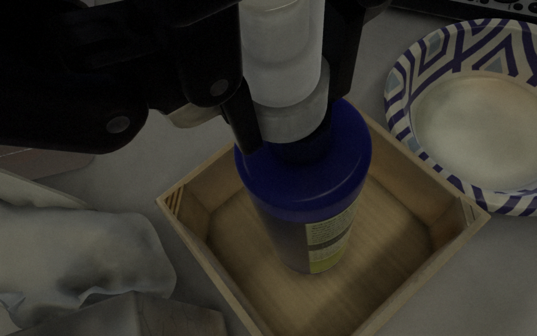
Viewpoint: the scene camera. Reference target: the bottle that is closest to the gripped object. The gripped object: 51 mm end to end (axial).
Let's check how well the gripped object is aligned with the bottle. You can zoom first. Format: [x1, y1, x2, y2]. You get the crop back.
[190, 0, 400, 210]
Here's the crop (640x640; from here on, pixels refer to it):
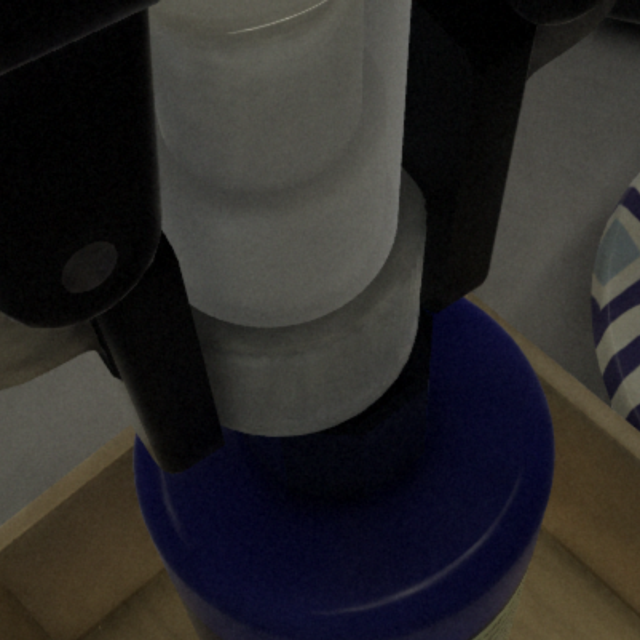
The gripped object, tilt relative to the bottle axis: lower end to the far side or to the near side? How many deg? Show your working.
If it were straight, the gripped object would be seen about 35° from end-on
It's seen about 30° from end-on
Its upper end leans 35 - 30 = 5° to the near side, so its lower end points to the far side
So: Far side, 5°
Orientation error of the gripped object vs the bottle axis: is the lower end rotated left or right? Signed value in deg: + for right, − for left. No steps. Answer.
-1
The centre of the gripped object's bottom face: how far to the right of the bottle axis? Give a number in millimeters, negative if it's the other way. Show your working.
Lower end at (282, 313), bottle at (330, 347)
Gap along the axis ≈ 3.5 mm
Pushed straight on, it lands at (285, 331)
Its miss has a component of 43.2 px left
Scale that way ≈ 9.55 px/mm
Offset = 43.2 / 9.55 = 4.5 mm
So: -4.5
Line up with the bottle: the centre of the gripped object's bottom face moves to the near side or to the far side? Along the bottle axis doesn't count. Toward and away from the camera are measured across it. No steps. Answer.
Near side
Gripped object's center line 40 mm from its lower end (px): (250, 26)
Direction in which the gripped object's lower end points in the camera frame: [0.09, 0.33, 0.94]
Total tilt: 6°
